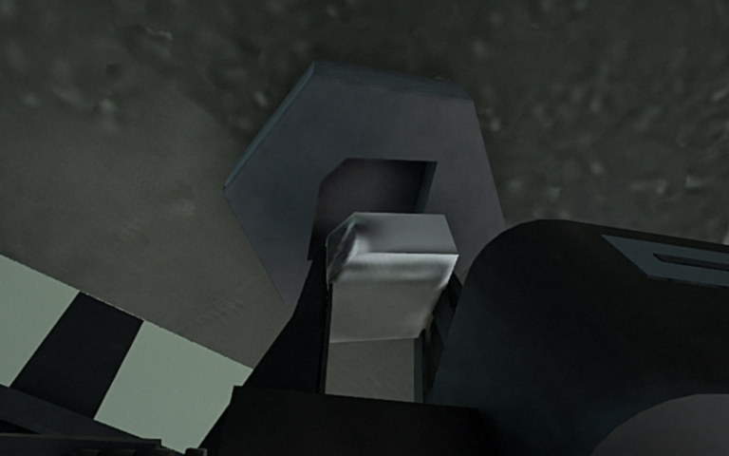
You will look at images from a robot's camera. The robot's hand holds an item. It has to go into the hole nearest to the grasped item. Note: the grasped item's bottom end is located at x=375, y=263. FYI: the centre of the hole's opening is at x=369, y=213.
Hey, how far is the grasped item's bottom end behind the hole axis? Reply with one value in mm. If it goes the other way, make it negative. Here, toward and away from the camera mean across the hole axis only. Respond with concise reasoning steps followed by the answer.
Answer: Leading end at x=375, y=263, hole at x=369, y=213
Gap along the axis ≈ 19.5 mm
Pushed straight in, it lands at x=372, y=231
Its miss has a component of 18.4 px away from the viewer
Scale that way ≈ 2.62 px/mm
Offset = 18.4 / 2.62 = 7.0 mm
So: 7.0
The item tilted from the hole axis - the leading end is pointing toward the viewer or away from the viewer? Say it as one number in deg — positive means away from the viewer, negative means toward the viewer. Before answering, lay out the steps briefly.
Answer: If it were straight, the item would be seen about 34° from end-on
It's seen about 36° from end-on
Its rear end leans 36 - 34 = 2° away from the viewer, so its leading end points toward the viewer
So: -2
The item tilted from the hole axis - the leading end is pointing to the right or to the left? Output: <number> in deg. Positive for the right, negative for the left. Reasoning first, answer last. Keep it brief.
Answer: Leading end at x=375, y=263
20 mm back along its center line: x=381, y=307
If it were straight, that would be at x=380, y=304
The difference has a component of 0.8 px to the right
At about 3.69 px/mm, that's 0.8 / 3.69 = 0.2 mm
Its rear end leans asin(0.2 / 20) = 1° that way, so its leading end points to the left
So: -1
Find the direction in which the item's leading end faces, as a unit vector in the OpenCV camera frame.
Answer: [-0.06, -0.53, 0.84]
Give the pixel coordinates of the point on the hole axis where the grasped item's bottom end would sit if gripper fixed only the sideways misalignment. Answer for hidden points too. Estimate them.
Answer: x=372, y=244
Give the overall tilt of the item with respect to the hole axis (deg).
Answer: 3°
